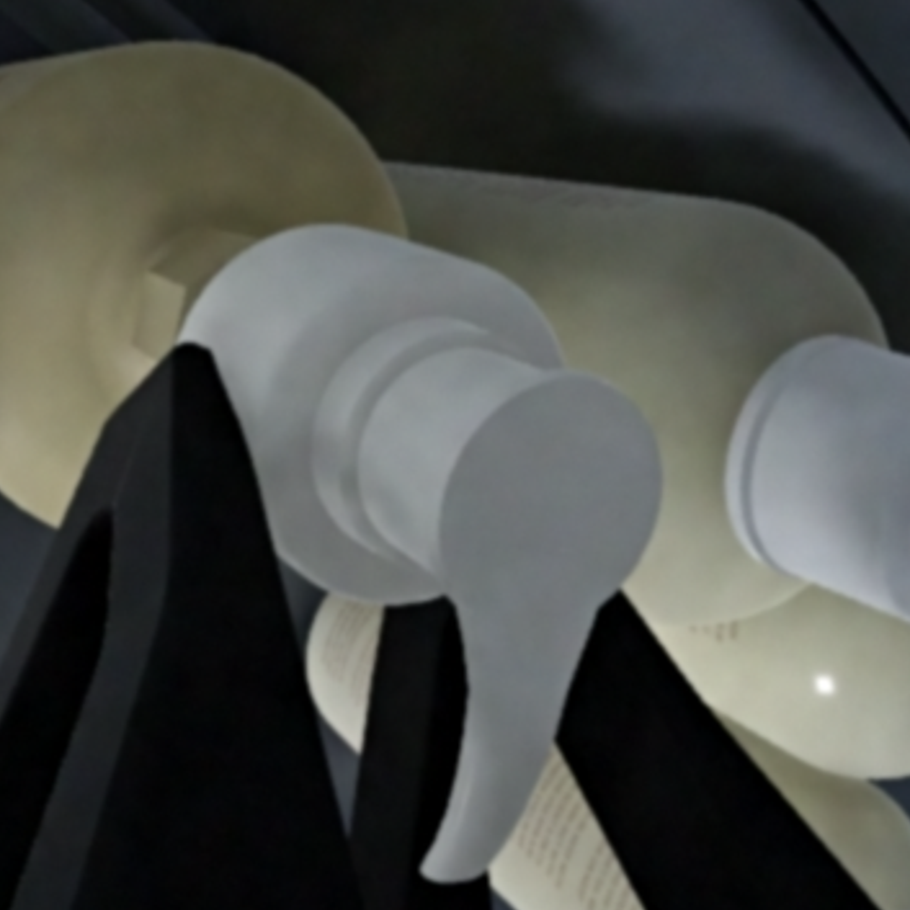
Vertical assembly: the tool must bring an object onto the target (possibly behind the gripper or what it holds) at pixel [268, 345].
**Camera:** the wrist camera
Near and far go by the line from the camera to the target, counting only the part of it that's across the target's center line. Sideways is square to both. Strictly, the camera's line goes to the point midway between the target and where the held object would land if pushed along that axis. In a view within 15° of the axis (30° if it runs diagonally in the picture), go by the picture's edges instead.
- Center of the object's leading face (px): (322, 383)
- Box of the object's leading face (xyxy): [168, 224, 462, 533]
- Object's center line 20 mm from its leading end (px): (421, 436)
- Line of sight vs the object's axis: 26 deg
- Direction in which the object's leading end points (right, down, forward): [-0.37, -0.14, 0.92]
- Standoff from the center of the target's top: 2.8 cm
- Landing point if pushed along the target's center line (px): (222, 333)
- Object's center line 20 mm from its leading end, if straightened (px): (423, 433)
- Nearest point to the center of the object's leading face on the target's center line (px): (376, 396)
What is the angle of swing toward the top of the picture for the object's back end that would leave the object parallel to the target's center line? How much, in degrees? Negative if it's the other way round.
1
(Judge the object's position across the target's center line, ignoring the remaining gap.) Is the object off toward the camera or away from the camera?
toward the camera
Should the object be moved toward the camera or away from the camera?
away from the camera
